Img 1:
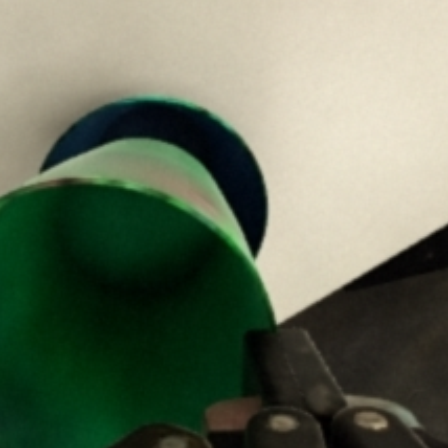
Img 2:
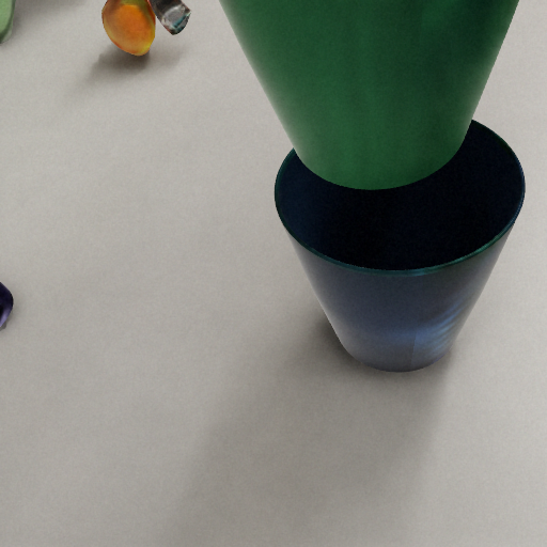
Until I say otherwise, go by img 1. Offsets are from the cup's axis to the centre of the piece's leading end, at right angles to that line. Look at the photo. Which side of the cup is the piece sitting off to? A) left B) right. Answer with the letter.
A
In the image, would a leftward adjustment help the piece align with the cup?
No
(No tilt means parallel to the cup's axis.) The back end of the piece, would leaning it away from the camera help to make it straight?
No
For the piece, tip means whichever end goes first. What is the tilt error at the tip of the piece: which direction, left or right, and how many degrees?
Right, 5°
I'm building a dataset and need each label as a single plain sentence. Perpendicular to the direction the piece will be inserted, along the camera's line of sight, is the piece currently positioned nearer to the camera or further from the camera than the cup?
It is positioned nearer to the camera.
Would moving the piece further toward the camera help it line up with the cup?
No
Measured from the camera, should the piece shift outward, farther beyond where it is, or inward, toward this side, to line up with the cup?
Outward
